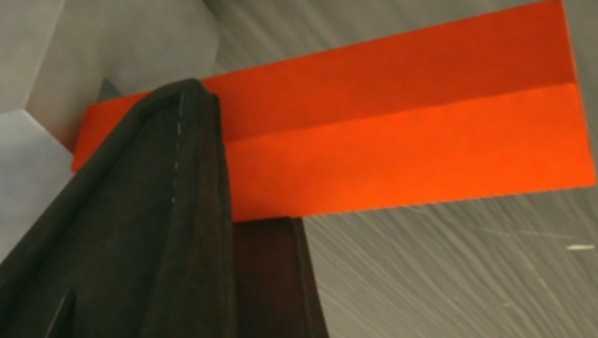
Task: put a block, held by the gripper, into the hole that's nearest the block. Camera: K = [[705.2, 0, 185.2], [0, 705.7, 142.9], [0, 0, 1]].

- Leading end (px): (119, 171)
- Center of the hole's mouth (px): (134, 146)
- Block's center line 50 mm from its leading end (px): (384, 128)
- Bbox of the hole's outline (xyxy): [85, 74, 175, 213]
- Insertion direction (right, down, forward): [-0.86, 0.16, 0.49]
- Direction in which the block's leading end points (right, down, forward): [-0.85, 0.15, 0.50]
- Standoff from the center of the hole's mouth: 1.2 mm
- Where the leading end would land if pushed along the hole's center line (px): (114, 172)
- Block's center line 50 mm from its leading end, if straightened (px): (385, 126)
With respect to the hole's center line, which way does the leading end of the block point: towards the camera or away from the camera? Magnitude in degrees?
Away, 1°
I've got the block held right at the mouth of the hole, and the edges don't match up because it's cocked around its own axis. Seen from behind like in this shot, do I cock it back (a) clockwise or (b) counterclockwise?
a
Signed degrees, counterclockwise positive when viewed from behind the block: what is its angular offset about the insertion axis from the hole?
+4
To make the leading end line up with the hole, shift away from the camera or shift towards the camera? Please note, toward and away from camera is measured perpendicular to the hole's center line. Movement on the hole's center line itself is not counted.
Away
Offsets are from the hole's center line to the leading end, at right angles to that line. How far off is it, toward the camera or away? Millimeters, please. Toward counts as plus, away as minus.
+8.3 mm
